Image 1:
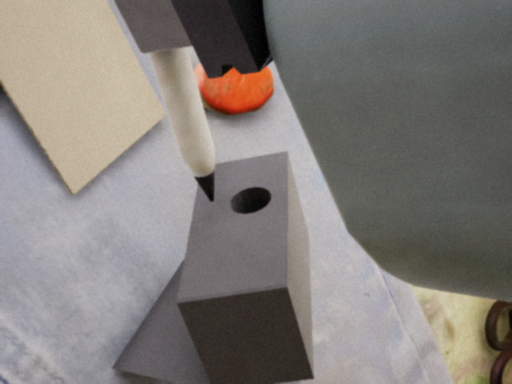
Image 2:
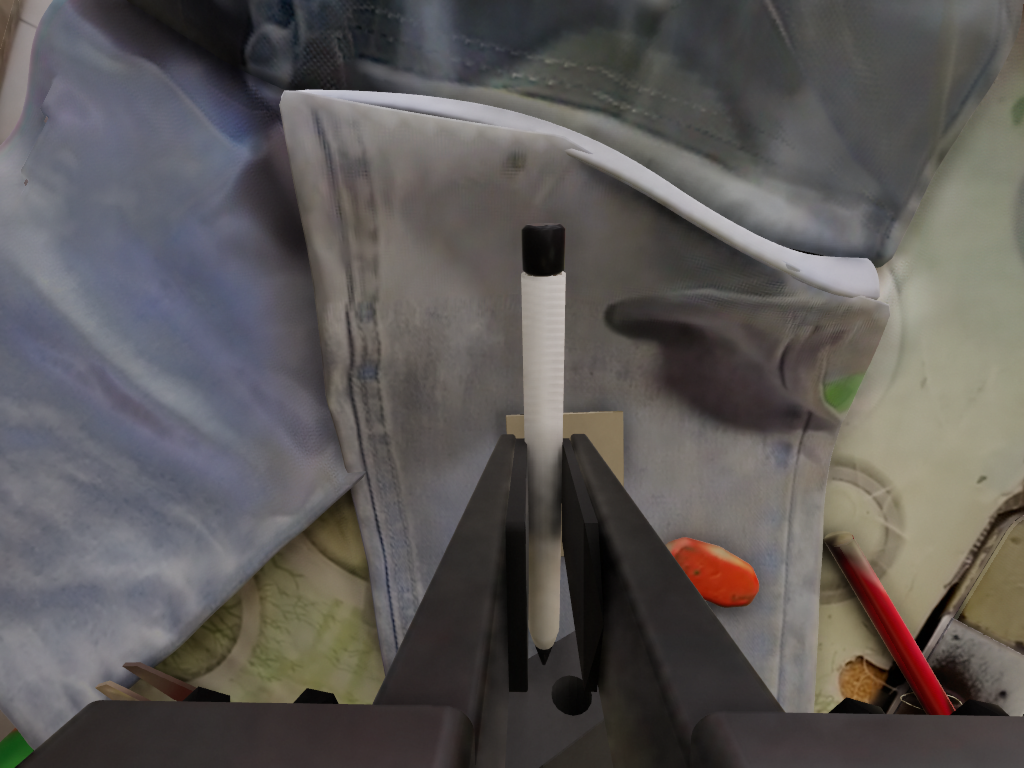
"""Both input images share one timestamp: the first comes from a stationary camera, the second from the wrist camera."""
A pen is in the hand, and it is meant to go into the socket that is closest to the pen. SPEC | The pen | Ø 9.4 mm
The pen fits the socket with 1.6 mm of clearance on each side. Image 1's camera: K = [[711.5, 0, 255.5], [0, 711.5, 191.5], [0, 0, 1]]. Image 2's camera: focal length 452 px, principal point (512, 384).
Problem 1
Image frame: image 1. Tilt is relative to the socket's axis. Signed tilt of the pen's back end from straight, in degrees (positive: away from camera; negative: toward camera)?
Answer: -2.5°
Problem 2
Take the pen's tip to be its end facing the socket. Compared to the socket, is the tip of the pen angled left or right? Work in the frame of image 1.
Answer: Left.
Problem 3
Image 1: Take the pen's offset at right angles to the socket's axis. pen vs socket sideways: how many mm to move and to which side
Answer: 10.9 mm, right
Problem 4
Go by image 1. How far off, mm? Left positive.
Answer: 10.9 mm
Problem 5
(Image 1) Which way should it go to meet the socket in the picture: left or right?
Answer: Right
